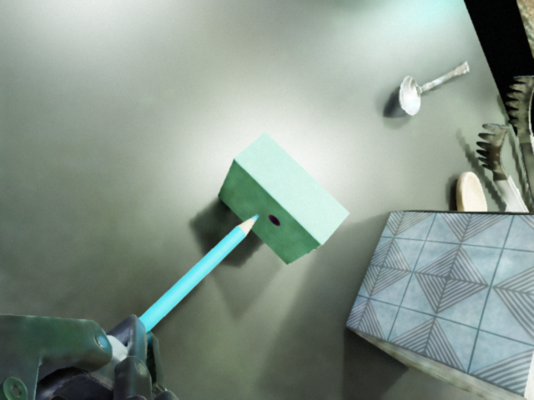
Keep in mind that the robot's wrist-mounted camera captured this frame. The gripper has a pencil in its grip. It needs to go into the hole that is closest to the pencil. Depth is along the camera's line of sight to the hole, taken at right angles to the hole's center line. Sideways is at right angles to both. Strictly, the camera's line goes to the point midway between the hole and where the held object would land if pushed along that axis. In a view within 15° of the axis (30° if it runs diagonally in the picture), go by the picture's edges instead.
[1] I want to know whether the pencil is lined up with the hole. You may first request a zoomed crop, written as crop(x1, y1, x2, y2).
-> crop(210, 160, 310, 260)
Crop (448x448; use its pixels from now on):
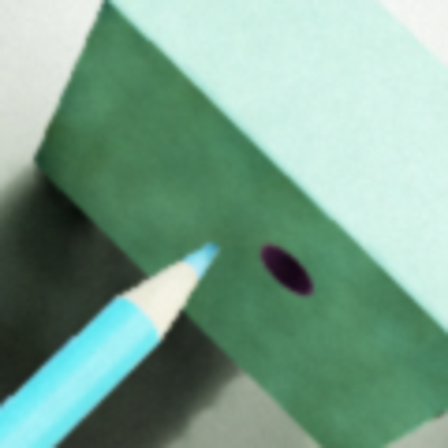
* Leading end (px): (216, 245)
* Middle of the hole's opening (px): (286, 270)
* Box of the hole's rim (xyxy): [262, 246, 311, 294]
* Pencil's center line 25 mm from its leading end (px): (75, 380)
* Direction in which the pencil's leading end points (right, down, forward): [0.63, -0.60, 0.49]
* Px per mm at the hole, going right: 8.1
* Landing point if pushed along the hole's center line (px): (244, 217)
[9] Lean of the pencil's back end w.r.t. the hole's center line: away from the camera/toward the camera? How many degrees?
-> Toward, 3°
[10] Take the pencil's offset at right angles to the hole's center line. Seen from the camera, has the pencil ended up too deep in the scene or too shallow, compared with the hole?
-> Too shallow
